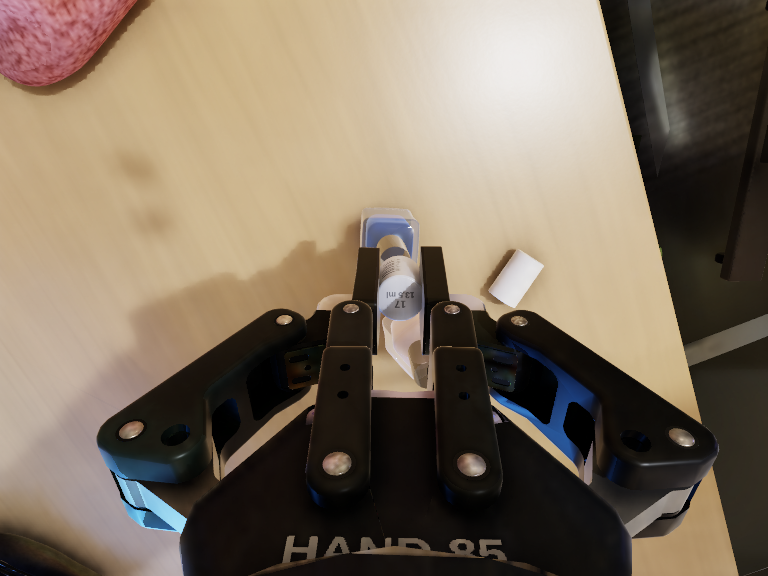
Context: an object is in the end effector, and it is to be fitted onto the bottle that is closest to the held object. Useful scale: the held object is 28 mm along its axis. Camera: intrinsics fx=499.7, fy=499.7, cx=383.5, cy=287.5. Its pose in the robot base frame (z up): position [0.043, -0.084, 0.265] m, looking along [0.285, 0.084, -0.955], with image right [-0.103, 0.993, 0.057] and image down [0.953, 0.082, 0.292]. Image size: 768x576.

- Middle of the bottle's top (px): (395,262)
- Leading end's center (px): (399,276)
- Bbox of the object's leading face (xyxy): [377, 255, 421, 297]
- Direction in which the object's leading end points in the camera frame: [0.02, -0.29, 0.96]
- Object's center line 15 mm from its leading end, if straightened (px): (402,288)
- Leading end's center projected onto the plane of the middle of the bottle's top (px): (396,269)

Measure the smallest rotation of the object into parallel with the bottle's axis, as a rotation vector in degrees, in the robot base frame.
[-4, 0, 0]

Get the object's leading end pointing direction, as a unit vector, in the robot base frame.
[-0.01, 0.07, -1.00]

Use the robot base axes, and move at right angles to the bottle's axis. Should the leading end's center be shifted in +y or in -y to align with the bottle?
-y

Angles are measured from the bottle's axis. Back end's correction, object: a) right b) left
a

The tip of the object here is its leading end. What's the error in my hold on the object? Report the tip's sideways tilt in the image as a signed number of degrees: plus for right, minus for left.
4°

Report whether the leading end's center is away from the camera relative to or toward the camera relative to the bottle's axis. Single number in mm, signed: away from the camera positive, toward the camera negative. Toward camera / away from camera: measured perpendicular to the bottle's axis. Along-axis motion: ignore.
3

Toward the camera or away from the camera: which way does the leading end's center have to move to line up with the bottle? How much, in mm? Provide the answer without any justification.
3 mm toward
